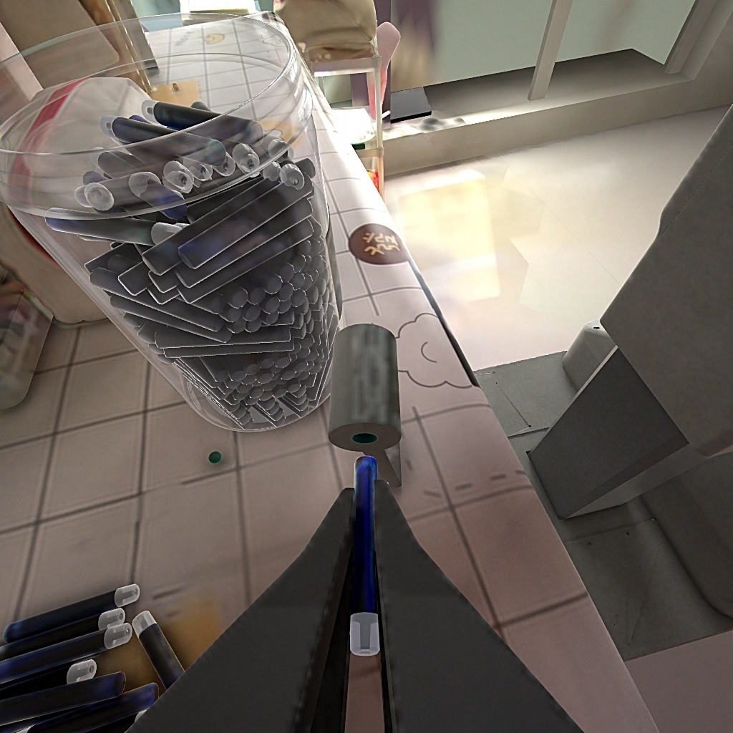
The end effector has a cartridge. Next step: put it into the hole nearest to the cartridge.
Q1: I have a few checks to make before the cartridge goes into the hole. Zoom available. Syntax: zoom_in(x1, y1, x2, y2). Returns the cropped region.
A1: zoom_in(290, 380, 500, 590)
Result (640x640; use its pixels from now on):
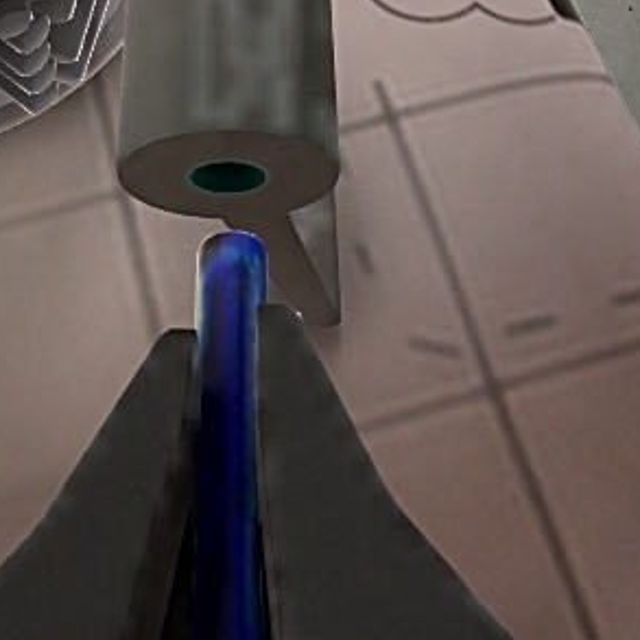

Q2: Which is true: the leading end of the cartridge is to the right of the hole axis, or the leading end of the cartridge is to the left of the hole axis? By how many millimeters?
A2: right, 0.5 mm

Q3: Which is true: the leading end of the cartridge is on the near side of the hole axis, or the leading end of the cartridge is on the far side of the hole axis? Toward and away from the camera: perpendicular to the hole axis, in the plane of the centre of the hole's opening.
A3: near side

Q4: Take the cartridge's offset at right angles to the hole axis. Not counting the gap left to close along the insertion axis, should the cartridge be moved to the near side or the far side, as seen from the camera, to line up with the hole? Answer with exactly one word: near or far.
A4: far

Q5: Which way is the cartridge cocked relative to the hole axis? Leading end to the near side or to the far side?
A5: far side

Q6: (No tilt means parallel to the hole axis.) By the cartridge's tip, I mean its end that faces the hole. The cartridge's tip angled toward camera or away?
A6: away

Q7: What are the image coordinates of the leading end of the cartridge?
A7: (232, 247)

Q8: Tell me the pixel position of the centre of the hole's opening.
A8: (228, 177)

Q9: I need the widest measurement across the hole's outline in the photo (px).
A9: 77 px

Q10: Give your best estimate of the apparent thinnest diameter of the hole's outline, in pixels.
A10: 31 px

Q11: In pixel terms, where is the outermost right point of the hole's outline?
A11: (266, 177)

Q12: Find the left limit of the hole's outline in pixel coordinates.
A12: (189, 177)

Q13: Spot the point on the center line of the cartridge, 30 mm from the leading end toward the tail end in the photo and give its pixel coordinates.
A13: (231, 539)

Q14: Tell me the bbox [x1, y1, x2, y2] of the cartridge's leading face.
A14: [197, 226, 267, 267]

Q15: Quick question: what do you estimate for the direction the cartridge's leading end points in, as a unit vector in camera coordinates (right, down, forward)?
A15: [0.00, -0.66, 0.75]

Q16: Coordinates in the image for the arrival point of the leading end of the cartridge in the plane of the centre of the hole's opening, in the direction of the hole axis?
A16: (232, 147)
